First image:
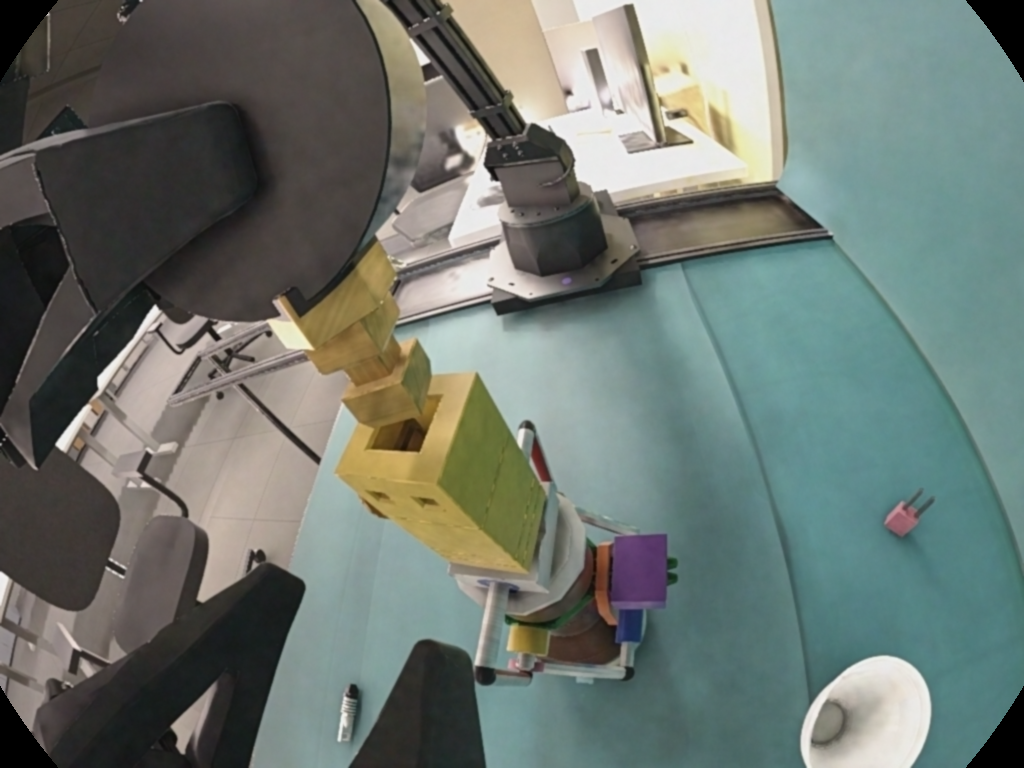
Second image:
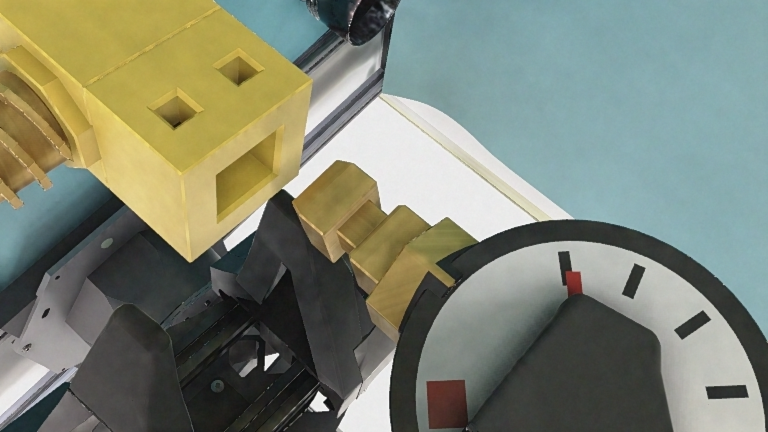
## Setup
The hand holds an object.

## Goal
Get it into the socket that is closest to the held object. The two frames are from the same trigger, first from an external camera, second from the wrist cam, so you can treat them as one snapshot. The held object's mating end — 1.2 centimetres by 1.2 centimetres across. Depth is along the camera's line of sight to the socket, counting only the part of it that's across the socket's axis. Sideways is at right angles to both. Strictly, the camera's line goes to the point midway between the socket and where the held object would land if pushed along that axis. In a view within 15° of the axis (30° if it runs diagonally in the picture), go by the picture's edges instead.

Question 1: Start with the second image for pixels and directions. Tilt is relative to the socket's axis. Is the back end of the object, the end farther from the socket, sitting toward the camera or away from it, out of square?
Toward the camera

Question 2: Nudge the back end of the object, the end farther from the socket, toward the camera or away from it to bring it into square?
Away from it

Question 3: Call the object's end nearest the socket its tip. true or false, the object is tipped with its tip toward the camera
false

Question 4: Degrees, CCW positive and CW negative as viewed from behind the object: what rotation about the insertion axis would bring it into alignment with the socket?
-15°

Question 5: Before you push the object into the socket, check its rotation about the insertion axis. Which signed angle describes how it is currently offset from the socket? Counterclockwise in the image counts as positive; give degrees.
+15°

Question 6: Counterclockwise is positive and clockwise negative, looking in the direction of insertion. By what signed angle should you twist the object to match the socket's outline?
-15°

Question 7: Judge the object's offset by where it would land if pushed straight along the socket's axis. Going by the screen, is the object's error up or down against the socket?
The error is up on the screen.

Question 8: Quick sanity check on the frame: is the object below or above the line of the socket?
Above

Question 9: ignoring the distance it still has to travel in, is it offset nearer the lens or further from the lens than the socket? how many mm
further from the lens, 5.1 mm

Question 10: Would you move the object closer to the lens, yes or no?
Yes

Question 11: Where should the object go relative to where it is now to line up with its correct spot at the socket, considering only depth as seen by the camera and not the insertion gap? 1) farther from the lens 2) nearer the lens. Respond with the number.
2

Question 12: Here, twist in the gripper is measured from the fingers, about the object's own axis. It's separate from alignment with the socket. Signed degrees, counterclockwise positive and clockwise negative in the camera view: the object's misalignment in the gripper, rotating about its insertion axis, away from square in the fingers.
8°

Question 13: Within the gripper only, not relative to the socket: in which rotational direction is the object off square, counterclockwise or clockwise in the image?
Counterclockwise

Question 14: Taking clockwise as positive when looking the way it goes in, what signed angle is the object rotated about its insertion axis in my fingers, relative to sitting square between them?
-8°
